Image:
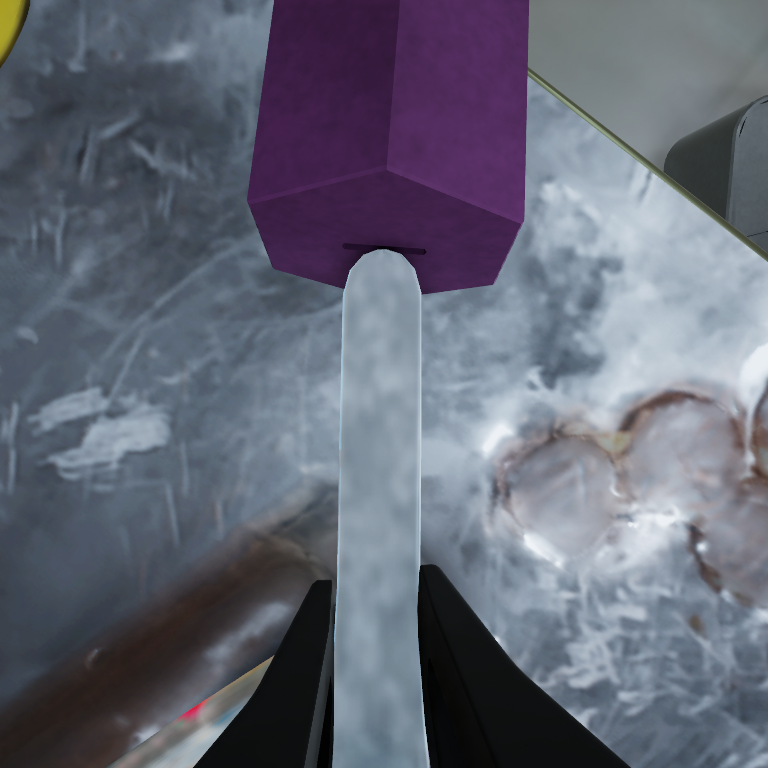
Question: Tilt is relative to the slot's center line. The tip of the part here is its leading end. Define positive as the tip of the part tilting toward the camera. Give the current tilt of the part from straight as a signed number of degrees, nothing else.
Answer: 3
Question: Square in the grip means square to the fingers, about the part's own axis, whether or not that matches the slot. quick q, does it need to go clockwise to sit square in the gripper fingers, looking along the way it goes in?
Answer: yes
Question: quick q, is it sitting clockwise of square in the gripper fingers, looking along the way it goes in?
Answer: no
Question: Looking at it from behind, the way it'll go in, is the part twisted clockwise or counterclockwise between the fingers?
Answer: counterclockwise
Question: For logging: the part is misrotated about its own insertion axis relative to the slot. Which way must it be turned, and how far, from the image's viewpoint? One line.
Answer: clockwise 6 degrees
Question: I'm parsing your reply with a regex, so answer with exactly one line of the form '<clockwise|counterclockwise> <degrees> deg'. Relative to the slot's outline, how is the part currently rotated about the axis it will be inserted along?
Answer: counterclockwise 6 deg
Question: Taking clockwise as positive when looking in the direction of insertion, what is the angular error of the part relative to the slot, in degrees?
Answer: -6°
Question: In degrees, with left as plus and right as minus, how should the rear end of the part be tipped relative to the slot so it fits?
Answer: +4°
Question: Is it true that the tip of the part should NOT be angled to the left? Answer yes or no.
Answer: yes
